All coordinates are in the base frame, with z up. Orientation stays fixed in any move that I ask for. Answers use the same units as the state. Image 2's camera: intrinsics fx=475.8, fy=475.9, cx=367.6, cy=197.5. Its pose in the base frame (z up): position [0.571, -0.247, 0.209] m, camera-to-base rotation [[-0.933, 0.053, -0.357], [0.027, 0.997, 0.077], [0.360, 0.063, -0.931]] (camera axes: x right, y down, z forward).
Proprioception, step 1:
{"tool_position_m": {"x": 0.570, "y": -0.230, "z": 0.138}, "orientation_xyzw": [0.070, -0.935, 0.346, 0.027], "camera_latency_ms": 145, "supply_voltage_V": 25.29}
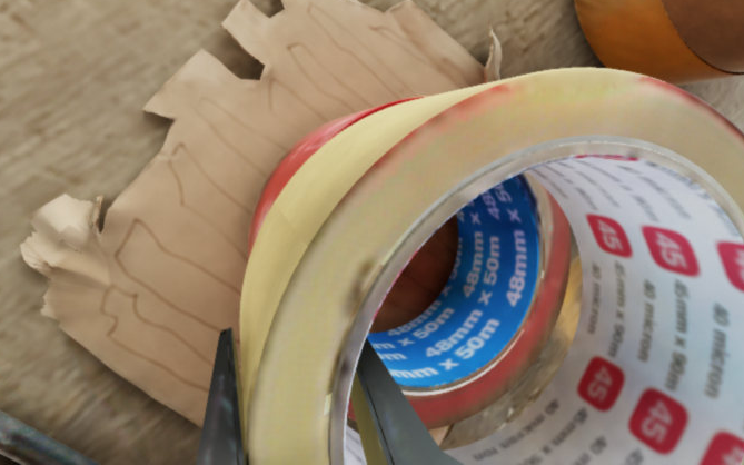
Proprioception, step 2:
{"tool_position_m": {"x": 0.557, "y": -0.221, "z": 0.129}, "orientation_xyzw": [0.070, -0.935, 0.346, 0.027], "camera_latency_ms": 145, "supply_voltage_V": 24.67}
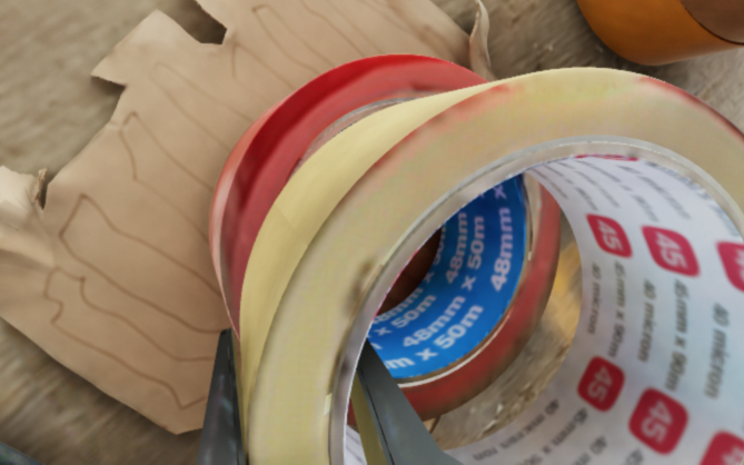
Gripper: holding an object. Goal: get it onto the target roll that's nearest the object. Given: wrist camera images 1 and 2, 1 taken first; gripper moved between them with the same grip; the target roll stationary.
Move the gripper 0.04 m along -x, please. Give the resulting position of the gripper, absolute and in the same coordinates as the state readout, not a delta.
{"x": 0.517, "y": -0.221, "z": 0.129}
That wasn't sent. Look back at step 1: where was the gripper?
{"x": 0.570, "y": -0.230, "z": 0.138}
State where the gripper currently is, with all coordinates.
{"x": 0.557, "y": -0.221, "z": 0.129}
